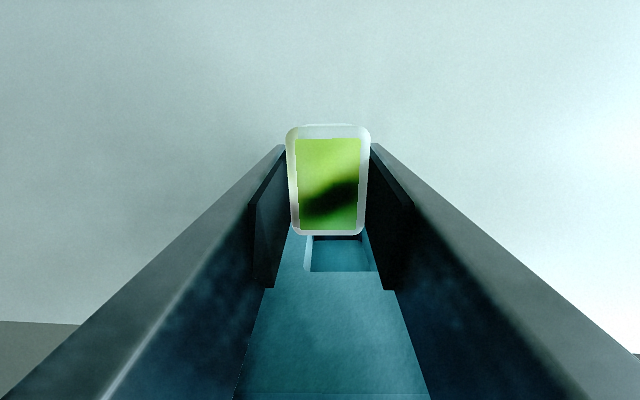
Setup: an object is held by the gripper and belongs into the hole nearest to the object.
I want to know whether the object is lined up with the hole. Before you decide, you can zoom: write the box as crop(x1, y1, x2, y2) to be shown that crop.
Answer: crop(180, 80, 440, 340)
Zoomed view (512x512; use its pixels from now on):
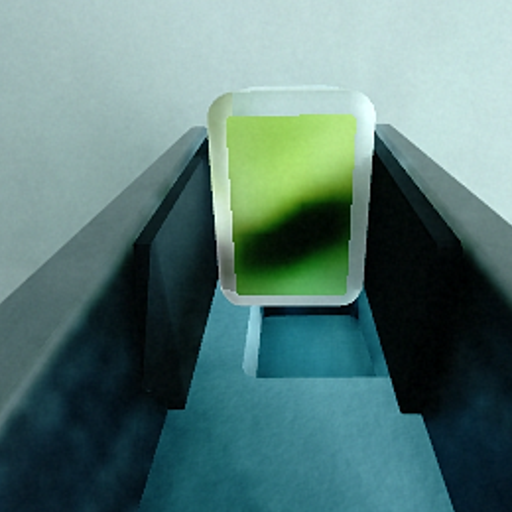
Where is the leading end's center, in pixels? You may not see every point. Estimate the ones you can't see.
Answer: x=290, y=253
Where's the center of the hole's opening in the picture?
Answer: x=316, y=296
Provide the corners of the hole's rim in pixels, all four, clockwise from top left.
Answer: x=259, y=252, x=360, y=250, x=419, y=376, x=240, y=378
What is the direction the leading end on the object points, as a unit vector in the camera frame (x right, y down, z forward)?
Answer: [0.02, 0.93, 0.37]
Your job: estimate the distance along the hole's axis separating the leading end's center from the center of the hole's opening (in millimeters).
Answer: 10.3 mm
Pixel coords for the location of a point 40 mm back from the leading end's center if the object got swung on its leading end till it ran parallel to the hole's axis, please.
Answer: x=288, y=103
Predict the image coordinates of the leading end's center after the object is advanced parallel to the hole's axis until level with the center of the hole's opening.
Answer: x=290, y=286
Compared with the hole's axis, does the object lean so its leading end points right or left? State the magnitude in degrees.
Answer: 0°
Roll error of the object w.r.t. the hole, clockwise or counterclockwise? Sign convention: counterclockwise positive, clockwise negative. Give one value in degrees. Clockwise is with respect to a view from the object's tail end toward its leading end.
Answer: -1
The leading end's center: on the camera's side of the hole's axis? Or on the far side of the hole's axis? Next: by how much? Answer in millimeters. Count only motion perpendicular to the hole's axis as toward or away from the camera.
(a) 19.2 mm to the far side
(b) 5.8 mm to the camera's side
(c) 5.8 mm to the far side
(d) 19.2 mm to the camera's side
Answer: c
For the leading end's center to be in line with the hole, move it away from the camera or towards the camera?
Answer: towards
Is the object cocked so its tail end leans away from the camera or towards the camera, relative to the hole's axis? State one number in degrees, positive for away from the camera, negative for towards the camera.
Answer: -1
